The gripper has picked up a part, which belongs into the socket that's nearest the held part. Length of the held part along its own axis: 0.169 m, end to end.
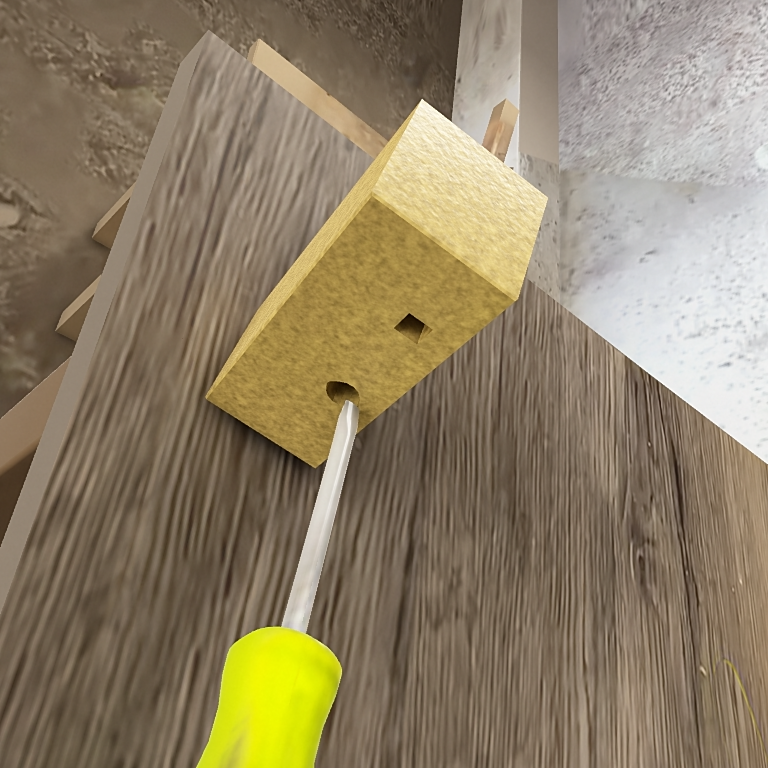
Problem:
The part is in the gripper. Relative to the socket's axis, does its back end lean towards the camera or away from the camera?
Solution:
towards
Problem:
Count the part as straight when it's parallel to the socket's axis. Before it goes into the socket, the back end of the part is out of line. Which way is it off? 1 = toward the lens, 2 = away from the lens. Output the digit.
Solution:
1
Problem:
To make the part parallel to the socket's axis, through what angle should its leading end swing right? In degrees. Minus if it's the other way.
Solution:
+6
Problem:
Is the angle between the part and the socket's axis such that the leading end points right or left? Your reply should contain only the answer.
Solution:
left
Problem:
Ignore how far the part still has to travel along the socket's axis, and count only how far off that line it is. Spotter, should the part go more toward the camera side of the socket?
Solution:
Yes
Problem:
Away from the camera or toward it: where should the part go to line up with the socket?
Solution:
Toward it
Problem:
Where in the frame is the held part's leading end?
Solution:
(352, 404)
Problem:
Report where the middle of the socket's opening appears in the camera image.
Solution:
(342, 394)
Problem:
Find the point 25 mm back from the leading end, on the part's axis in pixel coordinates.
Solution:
(335, 472)
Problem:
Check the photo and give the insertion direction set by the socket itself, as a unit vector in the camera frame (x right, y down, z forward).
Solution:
[0.29, -0.71, 0.64]
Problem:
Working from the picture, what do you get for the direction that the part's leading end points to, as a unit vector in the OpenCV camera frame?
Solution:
[0.14, -0.62, 0.77]
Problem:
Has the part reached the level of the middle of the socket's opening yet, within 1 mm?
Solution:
yes
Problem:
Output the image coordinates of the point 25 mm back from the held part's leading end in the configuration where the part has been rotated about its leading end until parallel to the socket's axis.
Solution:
(319, 479)
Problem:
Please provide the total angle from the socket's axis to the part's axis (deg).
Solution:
12
